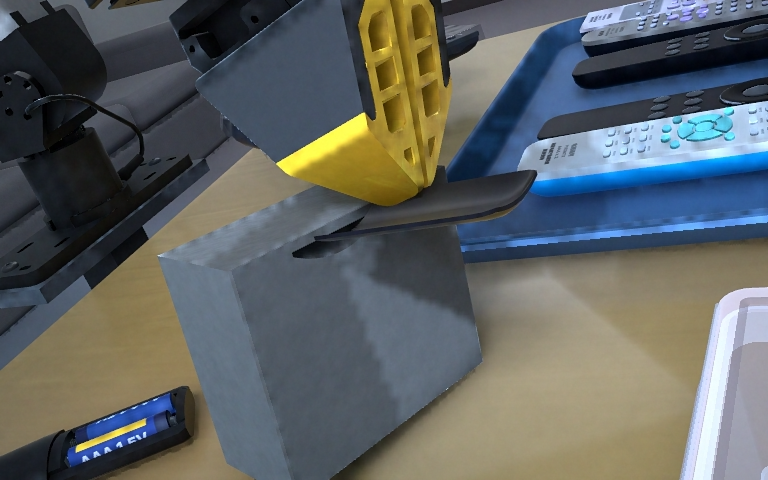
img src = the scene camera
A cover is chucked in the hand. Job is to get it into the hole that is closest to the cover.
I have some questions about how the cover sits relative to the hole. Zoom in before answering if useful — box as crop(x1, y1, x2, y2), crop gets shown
crop(270, 60, 620, 410)
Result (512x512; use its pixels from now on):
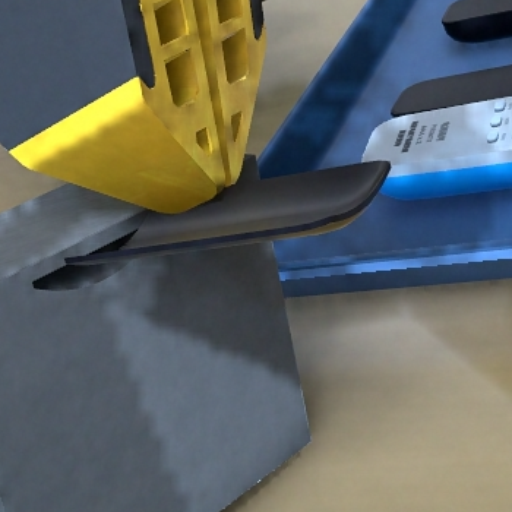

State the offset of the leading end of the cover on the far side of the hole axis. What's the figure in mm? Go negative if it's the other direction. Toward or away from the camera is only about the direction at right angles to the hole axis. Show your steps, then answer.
Leading end at (116, 239), hole at (102, 263)
Gap along the axis ≈ 5.7 mm
Pushed straight in, it lands at (99, 237)
Its miss has a component of 6.7 px toward the camera
Scale that way ≈ 3.55 px/mm
Offset = 6.7 / 3.55 = 1.9 mm
Final answer: -1.9

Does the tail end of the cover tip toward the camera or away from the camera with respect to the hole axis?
Away

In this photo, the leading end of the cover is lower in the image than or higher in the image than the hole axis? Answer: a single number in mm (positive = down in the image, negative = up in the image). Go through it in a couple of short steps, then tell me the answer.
Leading end at (116, 239), hole at (102, 263)
Gap along the axis ≈ 5.7 mm
Pushed straight in, it lands at (99, 237)
Its miss has a component of 25.2 px up in the image
Scale that way ≈ 4.67 px/mm
Offset = 25.2 / 4.67 = 5.4 mm
Final answer: -5.4

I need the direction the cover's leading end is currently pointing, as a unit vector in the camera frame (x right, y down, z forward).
[-0.82, 0.11, 0.56]

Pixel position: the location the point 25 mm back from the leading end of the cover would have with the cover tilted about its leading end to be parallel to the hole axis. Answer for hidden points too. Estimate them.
(201, 249)
